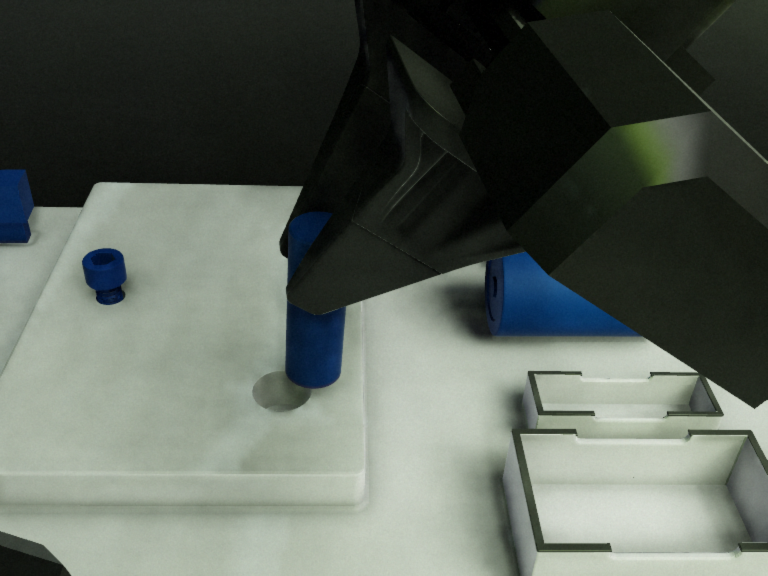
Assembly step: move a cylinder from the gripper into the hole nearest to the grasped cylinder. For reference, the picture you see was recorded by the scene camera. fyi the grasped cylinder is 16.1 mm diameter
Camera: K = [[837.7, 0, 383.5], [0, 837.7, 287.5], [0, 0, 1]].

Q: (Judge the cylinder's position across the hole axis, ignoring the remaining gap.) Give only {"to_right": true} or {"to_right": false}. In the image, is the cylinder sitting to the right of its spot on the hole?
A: {"to_right": true}

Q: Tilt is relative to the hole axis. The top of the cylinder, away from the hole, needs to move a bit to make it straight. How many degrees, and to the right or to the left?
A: 3° to the left

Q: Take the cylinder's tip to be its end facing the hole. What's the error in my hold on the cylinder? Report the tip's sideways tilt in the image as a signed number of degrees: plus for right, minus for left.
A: -3°

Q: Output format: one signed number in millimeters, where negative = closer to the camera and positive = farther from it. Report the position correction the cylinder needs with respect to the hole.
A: -2.9
